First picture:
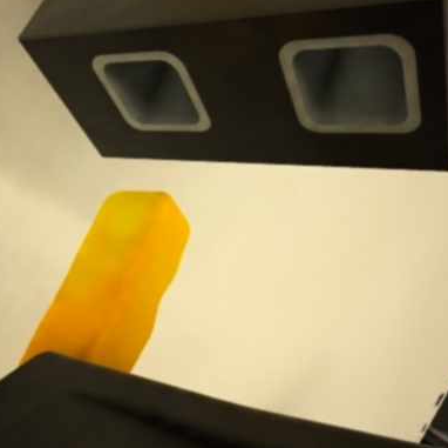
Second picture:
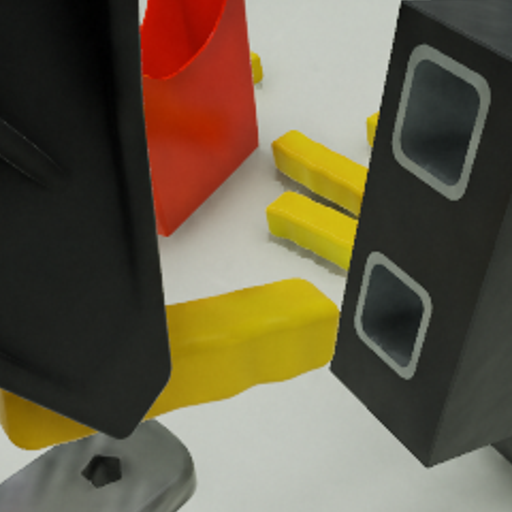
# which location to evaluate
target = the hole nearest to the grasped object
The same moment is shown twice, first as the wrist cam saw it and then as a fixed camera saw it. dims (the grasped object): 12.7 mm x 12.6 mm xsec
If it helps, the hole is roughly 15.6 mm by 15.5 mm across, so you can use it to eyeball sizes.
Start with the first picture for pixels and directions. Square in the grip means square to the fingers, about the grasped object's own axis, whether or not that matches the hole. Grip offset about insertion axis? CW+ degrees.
+9°
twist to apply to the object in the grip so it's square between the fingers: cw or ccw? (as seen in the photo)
ccw
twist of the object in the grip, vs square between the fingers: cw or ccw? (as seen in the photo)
cw
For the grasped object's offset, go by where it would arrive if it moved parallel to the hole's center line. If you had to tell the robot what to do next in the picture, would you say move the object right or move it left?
I'd say move it left.
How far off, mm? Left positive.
-9.1 mm
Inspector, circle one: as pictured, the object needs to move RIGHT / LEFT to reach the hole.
Left
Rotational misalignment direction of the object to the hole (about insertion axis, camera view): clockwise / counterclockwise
counterclockwise
